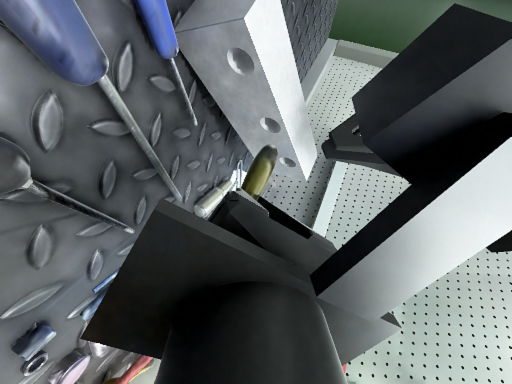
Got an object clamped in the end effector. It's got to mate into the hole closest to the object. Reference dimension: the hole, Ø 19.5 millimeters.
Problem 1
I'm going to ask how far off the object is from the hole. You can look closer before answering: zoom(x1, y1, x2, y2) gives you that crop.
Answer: zoom(210, 90, 330, 210)
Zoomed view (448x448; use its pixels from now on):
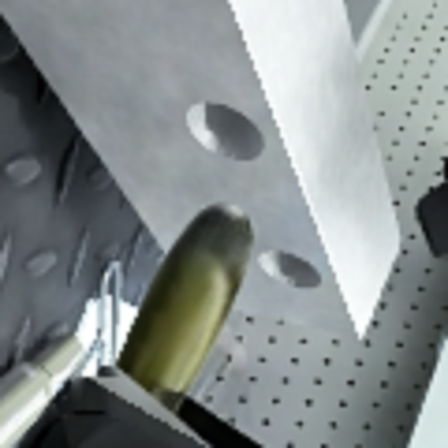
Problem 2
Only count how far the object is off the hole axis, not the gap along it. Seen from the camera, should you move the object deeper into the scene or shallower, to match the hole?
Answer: Shallower
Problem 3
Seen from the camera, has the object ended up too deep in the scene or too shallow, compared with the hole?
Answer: Too deep
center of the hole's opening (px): (225, 132)
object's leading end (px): (230, 215)
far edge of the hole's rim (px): (216, 153)
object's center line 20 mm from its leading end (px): (195, 287)
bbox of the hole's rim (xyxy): [186, 102, 264, 160]
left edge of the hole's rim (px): (187, 113)
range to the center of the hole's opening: 19.3 cm
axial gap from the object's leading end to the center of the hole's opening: 16.9 mm
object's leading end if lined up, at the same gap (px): (195, 191)
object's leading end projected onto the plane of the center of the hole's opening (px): (258, 157)
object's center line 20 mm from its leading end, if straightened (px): (194, 288)
